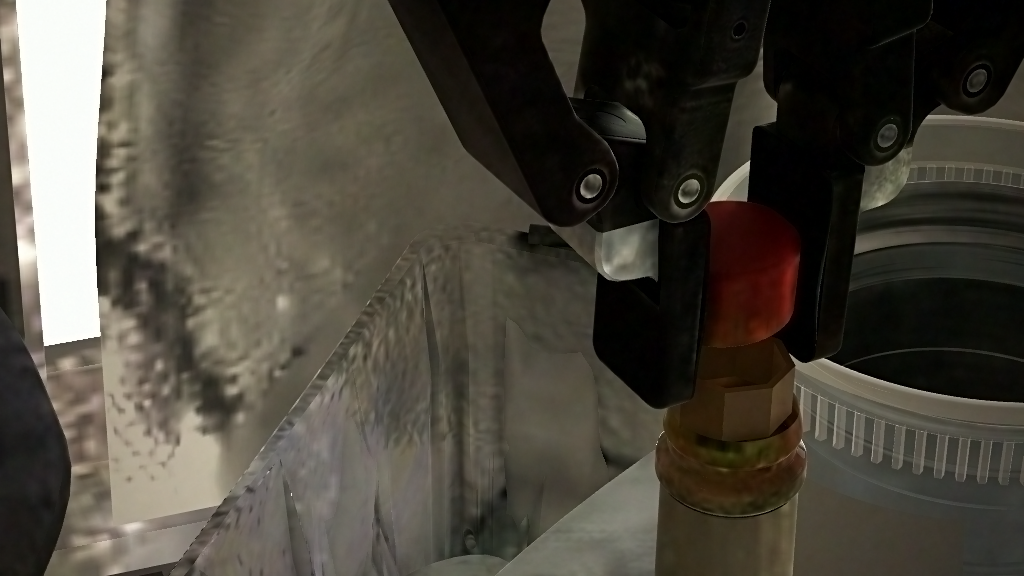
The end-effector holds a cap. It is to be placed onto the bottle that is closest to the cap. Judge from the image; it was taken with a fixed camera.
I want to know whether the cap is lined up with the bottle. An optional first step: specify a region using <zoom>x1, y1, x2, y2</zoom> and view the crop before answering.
<zoom>600, 210, 840, 450</zoom>
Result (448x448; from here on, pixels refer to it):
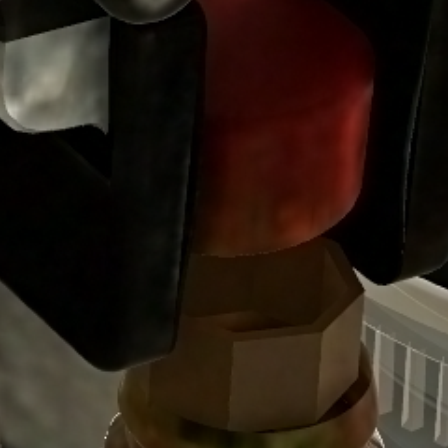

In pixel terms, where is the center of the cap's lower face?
(228, 178)

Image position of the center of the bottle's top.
(246, 277)

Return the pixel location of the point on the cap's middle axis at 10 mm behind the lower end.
(233, 83)

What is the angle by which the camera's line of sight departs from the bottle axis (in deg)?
57°

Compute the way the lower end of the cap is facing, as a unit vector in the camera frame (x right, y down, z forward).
[-0.01, 0.85, 0.53]

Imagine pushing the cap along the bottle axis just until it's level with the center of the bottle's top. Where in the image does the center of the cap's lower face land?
(222, 267)

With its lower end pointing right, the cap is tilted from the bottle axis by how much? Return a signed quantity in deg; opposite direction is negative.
1

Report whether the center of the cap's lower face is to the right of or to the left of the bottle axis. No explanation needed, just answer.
Left

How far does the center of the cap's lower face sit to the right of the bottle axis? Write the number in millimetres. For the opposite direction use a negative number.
-2.3

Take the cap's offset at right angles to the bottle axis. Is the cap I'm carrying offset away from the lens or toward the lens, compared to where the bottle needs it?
It's offset away from the lens.

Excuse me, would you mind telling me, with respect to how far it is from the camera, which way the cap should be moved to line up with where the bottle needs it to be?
Nearer the camera
